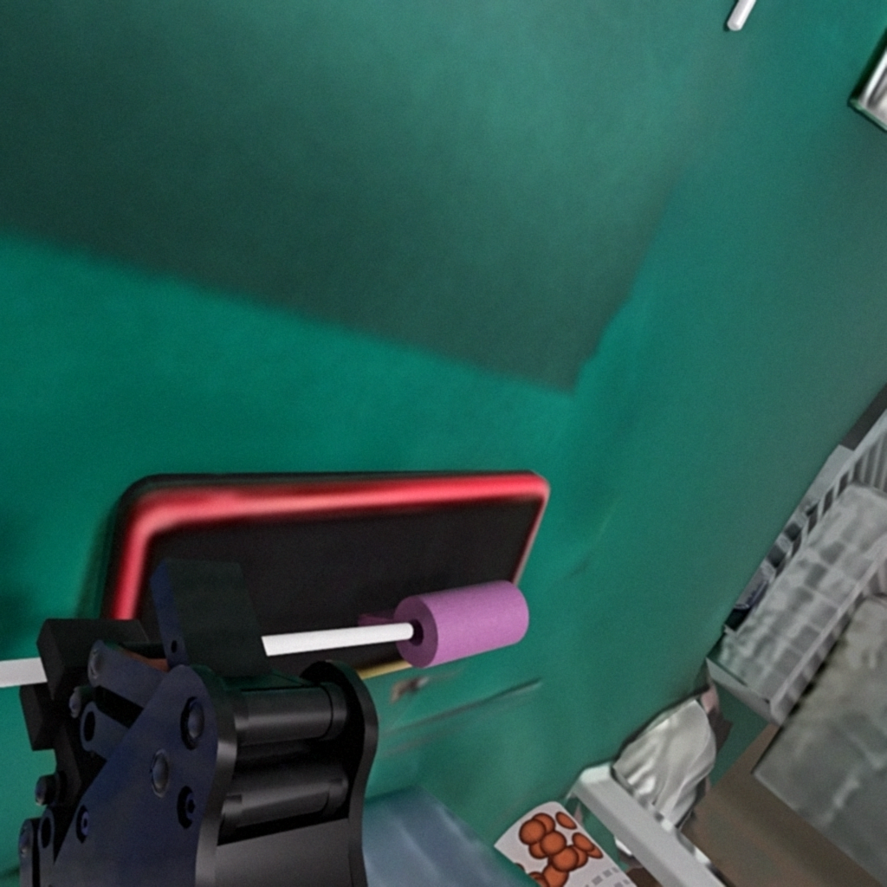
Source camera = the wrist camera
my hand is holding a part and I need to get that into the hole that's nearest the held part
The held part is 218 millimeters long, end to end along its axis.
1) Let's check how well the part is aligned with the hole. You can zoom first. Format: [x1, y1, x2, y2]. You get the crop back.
[350, 590, 450, 690]
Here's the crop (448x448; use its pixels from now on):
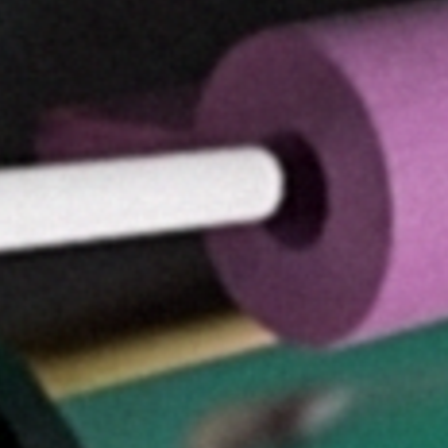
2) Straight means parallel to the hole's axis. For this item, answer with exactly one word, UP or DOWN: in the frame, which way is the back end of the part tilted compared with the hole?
UP
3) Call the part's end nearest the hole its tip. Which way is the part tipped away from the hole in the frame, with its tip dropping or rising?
dropping
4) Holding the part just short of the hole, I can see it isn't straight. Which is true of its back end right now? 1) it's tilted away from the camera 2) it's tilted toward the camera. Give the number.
2
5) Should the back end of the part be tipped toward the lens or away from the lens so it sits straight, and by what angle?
Away from the lens, 10°
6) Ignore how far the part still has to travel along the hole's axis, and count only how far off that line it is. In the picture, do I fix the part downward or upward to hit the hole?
Fix it downward in the picture.
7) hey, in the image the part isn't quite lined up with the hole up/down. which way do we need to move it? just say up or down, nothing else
down
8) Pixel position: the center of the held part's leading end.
[261, 182]
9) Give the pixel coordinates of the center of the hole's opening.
[289, 189]
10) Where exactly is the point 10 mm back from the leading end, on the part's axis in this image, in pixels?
[162, 192]
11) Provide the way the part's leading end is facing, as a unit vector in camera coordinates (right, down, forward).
[0.63, 0.12, 0.77]
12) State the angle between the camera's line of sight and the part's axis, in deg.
42
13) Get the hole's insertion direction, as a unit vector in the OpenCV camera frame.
[0.74, 0.00, 0.68]
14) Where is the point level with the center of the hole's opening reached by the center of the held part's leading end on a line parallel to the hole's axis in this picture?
[284, 176]
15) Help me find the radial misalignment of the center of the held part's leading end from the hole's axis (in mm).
1
